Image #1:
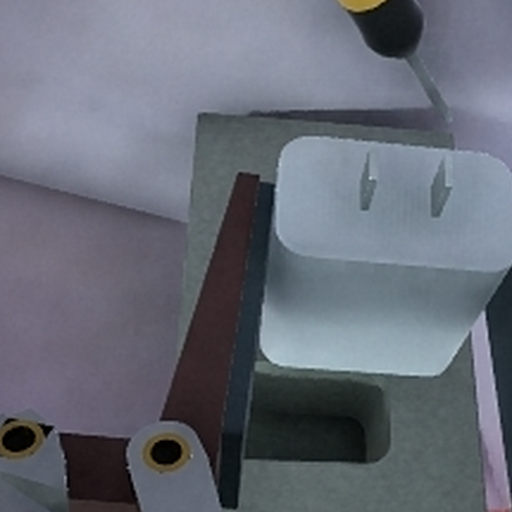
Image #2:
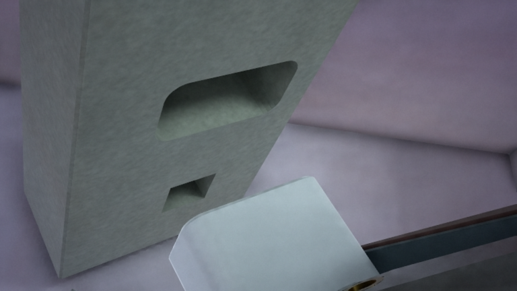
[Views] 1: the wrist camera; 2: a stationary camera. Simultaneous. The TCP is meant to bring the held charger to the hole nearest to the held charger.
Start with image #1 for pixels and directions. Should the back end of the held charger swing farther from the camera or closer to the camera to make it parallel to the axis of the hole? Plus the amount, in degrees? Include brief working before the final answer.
Leading end at (356, 321)
50 mm back along its center line: (398, 202)
If it were straight, that would be at (399, 197)
The difference has a component of 5.5 px closer to the camera
At about 4.6 px/mm, that's 5.5 / 4.6 = 1.2 mm
Its back end leans asin(1.2 / 50) = 1° that way, so its leading end points farther from the camera
Final answer: Farther, 1°
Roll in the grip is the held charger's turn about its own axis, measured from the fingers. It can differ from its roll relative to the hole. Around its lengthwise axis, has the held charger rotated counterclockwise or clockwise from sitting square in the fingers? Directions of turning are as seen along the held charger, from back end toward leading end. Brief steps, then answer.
Across its leading end, its midline runs from (261, 314) to (449, 328)
Square in the fingers, that would run from (261, 311) to (449, 332)
So it's rolled about 2° counterclockwise
Final answer: Counterclockwise
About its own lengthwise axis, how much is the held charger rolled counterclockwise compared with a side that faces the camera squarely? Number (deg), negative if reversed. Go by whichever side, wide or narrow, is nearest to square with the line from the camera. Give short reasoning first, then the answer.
Across its leading end, its midline runs from (261, 314) to (449, 328)
Square to the camera, that would run from (267, 290) to (446, 353)
So it's rolled about 17° counterclockwise
Final answer: 17
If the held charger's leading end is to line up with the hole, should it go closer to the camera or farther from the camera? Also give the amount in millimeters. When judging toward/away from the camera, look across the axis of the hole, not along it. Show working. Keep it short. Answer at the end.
Image #1: leading end at (356, 321), hole at (303, 410)
Image #2: leading end at (242, 215), hole at (228, 101)
Let g be the gap along the axis, d the offset away from image #1's camera, and s the offset to the right in image #1
s ≈ 5.6 mm
In image #1 it looks 22.4 mm out along the axis: 0.36 g + 0.93 d - 0.03 s = 22.4
In image #2 it looks 28.5 mm out along the axis: 0.88 g + 0.3 d - 0.36 s = 28.5
Solving: g = 30.4 mm, d = 12.5 mm
Final answer: Closer, 12.5 mm
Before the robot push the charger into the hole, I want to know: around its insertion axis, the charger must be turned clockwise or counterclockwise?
Counterclockwise
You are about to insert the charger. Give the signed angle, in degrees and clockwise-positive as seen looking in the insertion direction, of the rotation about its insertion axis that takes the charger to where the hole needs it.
-2°
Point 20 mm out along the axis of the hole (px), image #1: (312, 380)
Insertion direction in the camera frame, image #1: [-0.15, 0.48, 0.86]
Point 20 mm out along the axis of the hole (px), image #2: (262, 156)
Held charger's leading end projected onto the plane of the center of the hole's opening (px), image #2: (193, 129)
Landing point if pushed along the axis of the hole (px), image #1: (338, 374)
